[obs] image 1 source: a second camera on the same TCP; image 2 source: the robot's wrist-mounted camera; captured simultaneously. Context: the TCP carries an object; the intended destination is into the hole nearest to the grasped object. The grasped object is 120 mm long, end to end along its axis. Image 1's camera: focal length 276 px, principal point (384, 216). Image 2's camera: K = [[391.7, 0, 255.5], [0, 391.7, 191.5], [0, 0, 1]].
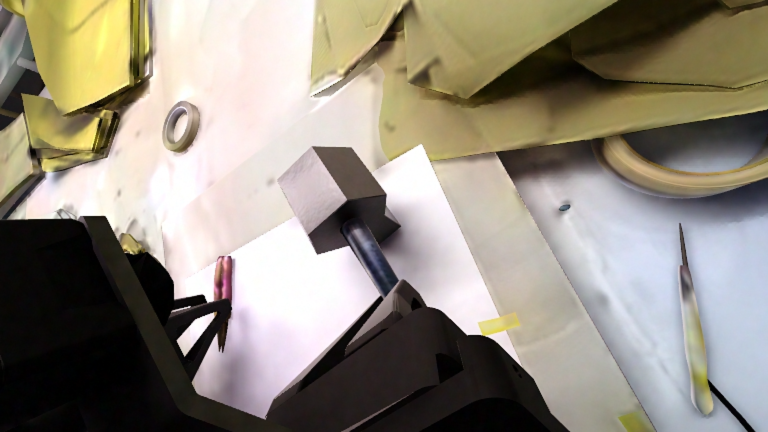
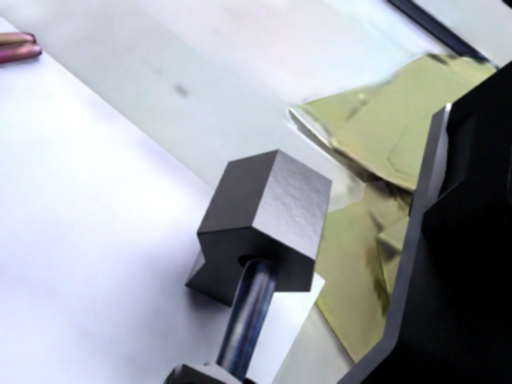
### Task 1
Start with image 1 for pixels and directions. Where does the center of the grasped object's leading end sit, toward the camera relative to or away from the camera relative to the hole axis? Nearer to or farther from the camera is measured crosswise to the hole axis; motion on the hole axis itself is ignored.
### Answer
toward

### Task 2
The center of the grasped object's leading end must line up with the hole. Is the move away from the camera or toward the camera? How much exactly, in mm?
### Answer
away, 5.8 mm

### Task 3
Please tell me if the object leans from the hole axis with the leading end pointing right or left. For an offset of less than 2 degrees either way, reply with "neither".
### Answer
neither
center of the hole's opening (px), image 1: (351, 226)
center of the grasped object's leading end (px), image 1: (350, 223)
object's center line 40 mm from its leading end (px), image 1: (384, 277)
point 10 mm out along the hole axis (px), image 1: (358, 238)
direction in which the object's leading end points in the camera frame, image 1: [-0.52, -0.76, 0.38]
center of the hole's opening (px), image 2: (255, 264)
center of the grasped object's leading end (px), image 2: (263, 265)
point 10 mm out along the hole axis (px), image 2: (248, 283)
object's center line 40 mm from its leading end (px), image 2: (235, 352)
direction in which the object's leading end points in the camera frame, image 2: [0.29, -0.75, 0.60]
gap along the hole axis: 1.3 mm
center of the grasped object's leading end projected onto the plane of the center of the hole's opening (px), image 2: (264, 263)
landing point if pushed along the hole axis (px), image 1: (349, 222)

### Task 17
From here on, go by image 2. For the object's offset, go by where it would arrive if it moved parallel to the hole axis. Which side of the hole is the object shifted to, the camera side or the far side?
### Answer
The camera side, 4.2 mm.

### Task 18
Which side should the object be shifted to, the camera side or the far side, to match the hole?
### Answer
The far side, 4.2 mm.
